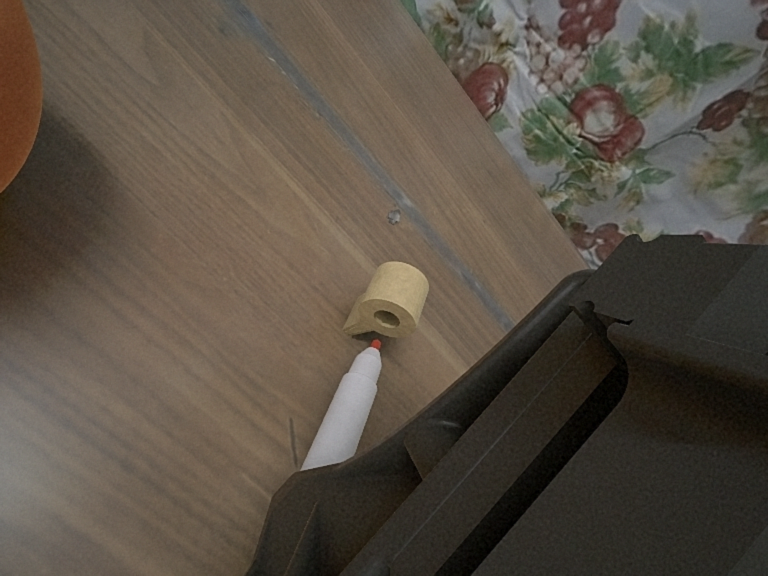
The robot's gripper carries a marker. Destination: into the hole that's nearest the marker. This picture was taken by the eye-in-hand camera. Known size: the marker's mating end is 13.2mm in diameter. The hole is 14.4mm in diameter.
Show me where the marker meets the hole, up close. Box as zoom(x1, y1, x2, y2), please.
zoom(300, 250, 460, 410)
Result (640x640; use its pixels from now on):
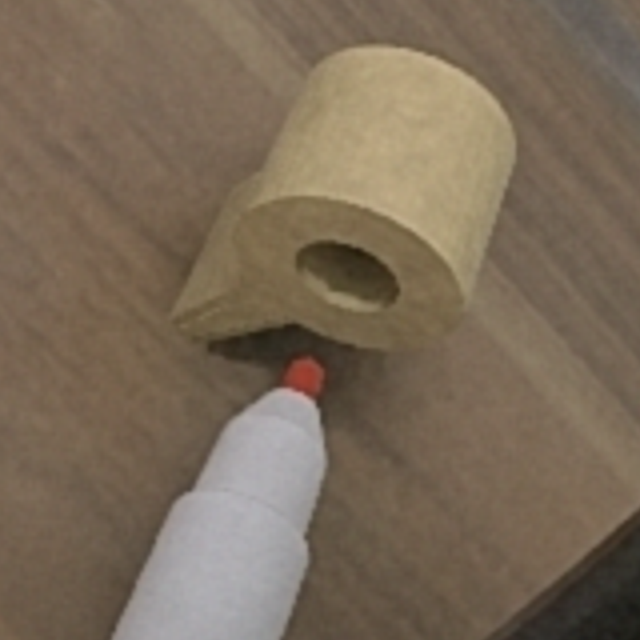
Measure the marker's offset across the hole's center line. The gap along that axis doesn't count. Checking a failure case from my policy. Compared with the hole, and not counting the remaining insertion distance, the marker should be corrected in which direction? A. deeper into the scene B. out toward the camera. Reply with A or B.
B
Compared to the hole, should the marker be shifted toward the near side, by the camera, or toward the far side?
Toward the near side, 2 mm.
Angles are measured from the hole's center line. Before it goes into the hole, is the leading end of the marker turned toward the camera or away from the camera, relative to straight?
away
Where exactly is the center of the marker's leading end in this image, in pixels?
(311, 359)
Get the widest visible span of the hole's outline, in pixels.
110
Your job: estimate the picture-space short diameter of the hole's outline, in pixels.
61
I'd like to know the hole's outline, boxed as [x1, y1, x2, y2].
[295, 241, 399, 311]
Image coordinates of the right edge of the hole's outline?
(398, 298)
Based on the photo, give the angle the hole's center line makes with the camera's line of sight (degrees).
56
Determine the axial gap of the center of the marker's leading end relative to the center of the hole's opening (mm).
12
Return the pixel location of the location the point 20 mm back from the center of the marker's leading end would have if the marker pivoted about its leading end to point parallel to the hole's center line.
(256, 497)
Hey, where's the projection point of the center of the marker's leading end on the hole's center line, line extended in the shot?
(316, 351)
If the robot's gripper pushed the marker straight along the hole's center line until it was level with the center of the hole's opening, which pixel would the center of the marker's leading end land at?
(341, 285)
